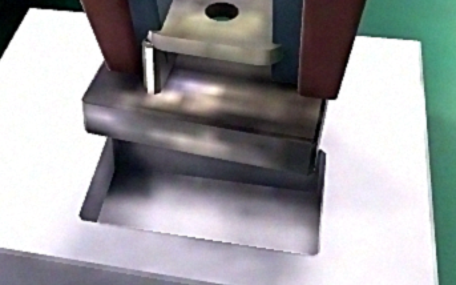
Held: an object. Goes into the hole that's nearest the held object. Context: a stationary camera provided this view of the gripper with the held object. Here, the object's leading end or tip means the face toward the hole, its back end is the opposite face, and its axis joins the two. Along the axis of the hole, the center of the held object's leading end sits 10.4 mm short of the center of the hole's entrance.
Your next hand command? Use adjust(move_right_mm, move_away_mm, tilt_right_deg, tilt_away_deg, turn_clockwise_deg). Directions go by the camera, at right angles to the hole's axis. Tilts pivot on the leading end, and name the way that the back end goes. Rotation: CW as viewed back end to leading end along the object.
adjust(-0.5, -2.1, -1, -1, -5)

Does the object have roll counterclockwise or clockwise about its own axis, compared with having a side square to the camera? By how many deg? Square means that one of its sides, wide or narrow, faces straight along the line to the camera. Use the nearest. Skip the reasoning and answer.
clockwise, 13.2°
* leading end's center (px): [208, 110]
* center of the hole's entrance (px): [205, 183]
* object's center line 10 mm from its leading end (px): [209, 43]
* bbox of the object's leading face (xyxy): [82, 56, 330, 176]
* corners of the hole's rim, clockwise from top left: [111, 124], [326, 150], [319, 256], [77, 219]
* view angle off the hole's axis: 43.6°
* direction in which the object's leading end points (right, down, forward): [0.07, 0.82, 0.57]
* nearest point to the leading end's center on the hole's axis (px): [204, 122]
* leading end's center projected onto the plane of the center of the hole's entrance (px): [209, 171]
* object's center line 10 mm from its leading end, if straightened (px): [208, 43]
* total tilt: 1.1°
